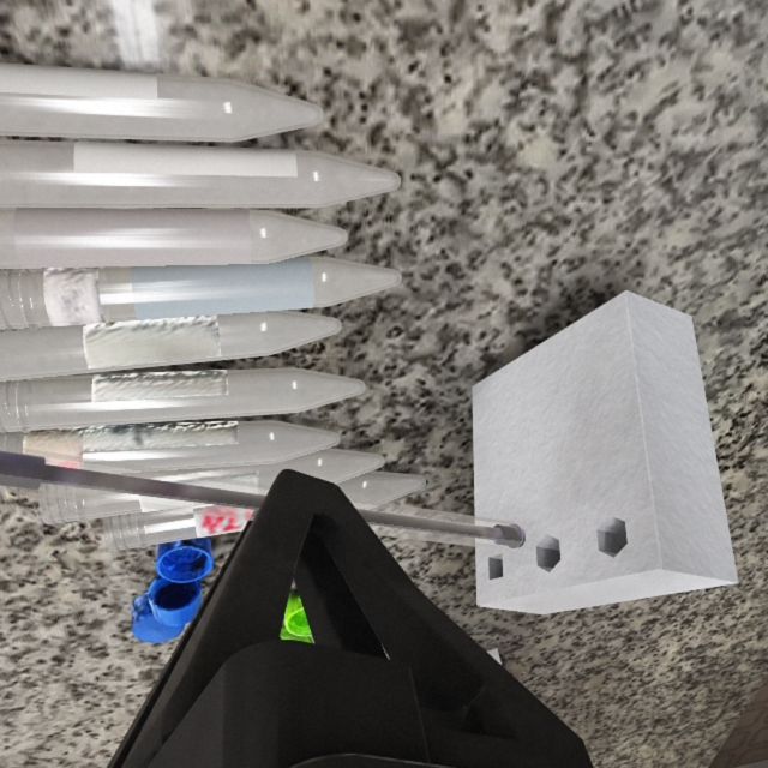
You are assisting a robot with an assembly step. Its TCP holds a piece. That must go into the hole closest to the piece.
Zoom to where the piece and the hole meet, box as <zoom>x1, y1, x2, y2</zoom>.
<zoom>390, 420, 610, 640</zoom>
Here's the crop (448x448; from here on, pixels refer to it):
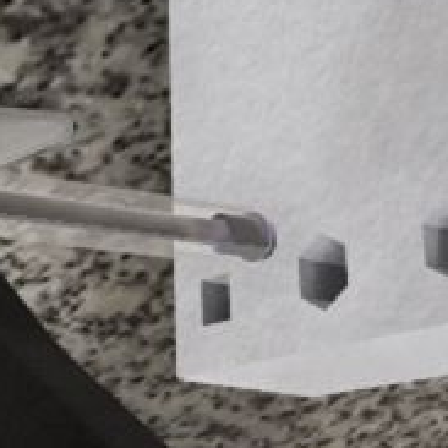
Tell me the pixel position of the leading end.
(261, 238)
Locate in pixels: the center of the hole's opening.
(322, 271)
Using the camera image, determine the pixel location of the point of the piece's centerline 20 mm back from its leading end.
(154, 224)
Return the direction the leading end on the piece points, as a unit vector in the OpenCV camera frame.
[0.79, 0.21, 0.57]
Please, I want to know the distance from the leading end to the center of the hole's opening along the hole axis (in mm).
13.8
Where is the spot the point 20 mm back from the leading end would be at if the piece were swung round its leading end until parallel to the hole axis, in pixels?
(139, 216)
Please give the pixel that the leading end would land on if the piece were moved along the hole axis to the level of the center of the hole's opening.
(339, 252)
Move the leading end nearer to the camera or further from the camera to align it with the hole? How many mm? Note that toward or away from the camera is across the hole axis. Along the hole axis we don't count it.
3.0 mm further
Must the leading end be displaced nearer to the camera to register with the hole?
no
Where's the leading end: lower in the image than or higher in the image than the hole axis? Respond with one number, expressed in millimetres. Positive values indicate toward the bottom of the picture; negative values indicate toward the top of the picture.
-2.9
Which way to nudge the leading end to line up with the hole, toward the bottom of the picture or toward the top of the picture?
down
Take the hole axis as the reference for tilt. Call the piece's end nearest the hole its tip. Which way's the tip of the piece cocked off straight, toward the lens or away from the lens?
Away
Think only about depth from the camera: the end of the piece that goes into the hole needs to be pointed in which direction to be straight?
Toward the camera
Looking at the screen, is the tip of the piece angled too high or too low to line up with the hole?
Too high
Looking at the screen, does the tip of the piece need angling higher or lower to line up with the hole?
Lower
